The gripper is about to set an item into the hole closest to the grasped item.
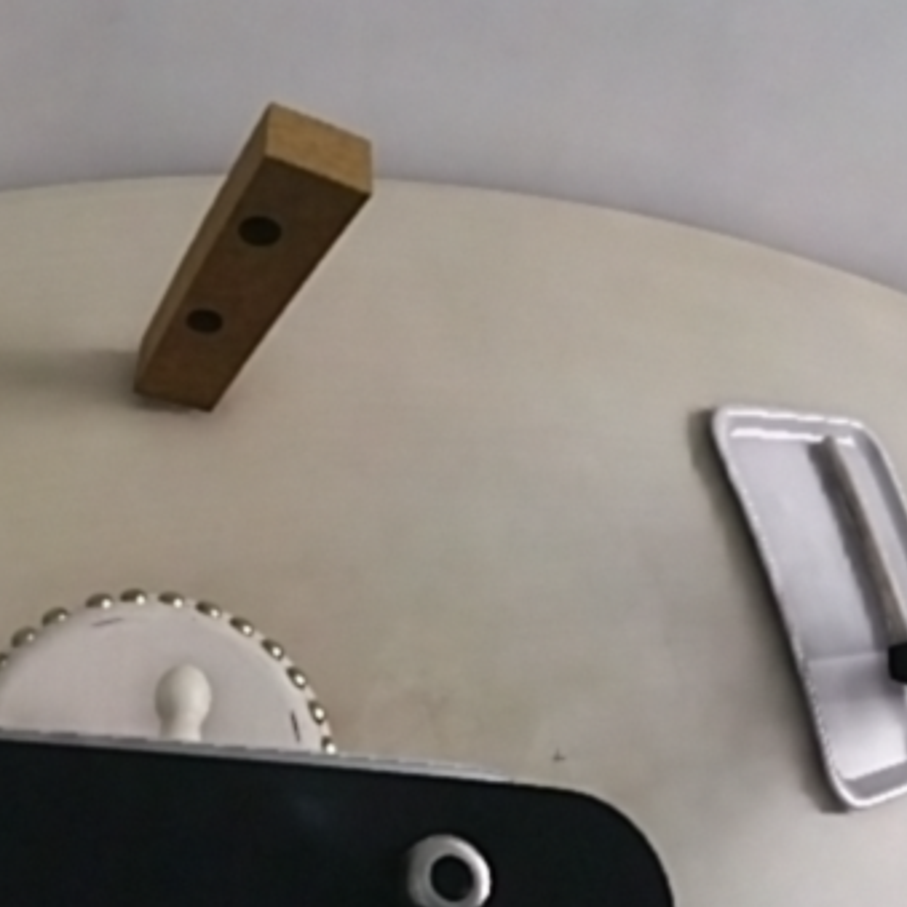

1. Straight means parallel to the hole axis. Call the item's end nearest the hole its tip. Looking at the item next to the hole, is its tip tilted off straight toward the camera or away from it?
Its tip is tilted off away from the camera.
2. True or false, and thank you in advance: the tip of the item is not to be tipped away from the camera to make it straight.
True
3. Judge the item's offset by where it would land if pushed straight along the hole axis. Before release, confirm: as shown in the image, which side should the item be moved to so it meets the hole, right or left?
Right
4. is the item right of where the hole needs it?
no
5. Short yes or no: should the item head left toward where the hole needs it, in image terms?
No
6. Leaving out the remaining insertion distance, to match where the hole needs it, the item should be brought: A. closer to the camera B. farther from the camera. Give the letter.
B
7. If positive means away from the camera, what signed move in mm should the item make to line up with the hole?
+6.1 mm
